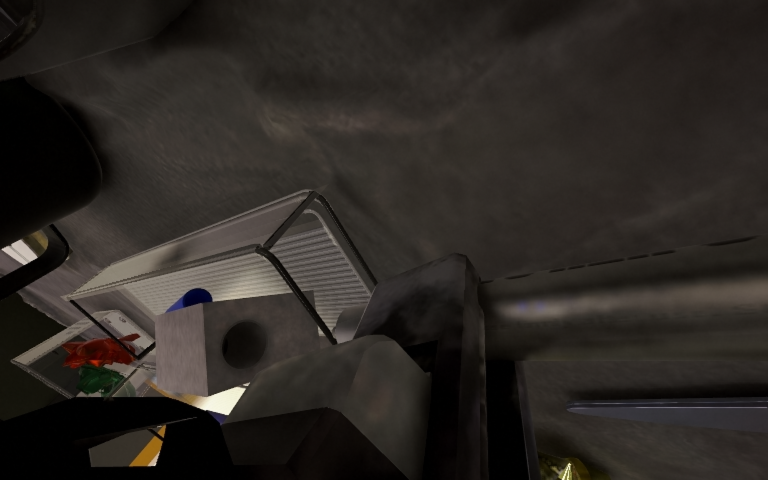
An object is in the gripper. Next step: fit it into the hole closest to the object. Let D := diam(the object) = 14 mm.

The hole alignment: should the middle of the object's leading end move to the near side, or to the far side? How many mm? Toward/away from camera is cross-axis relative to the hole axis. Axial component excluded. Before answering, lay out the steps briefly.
Leading end at [334, 332], hole at [245, 344]
Gap along the axis ≈ 50.0 mm
Pushed straight in, it lands at [243, 340]
Its miss has a component of 2.0 px to the near side
Scale that way ≈ 2.65 px/mm
Offset = 2.0 / 2.65 = 0.8 mm
Answer: 0.8 mm to the far side
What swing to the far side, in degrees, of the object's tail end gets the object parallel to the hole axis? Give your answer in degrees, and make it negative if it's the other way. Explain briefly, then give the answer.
Leading end at [334, 332]
50 mm back along its center line: [521, 316]
If it were straight, that would be at [525, 316]
The difference has a component of 4.5 px to the near side
At about 1.68 px/mm, that's 4.5 / 1.68 = 2.7 mm
Its tail end leans asin(2.7 / 50) = 3° that way, so its leading end points to the far side
Answer: +3
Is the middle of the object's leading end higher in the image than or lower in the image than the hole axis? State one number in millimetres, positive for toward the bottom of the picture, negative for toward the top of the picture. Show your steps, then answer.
Leading end at [334, 332], hole at [245, 344]
Gap along the axis ≈ 50.0 mm
Pushed straight in, it lands at [243, 340]
Its miss has a component of 4.6 px toward the top of the picture
Scale that way ≈ 2.84 px/mm
Offset = 4.6 / 2.84 = 1.6 mm
Answer: -1.6
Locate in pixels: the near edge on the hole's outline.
[222, 346]
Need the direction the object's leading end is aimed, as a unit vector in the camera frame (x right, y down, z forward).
[-0.73, 0.25, 0.63]
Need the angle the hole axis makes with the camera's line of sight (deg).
27
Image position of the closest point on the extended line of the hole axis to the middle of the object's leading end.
[336, 338]
